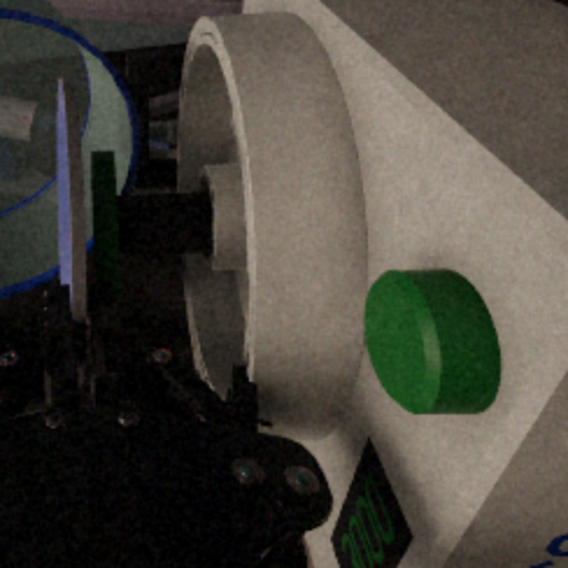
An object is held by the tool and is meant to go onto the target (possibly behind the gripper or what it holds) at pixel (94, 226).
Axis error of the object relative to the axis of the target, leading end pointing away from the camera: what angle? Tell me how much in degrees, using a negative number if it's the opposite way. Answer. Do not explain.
7
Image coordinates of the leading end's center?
(73, 228)
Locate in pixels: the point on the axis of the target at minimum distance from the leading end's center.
(73, 226)
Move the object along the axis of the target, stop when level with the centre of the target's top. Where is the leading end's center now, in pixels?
(95, 227)
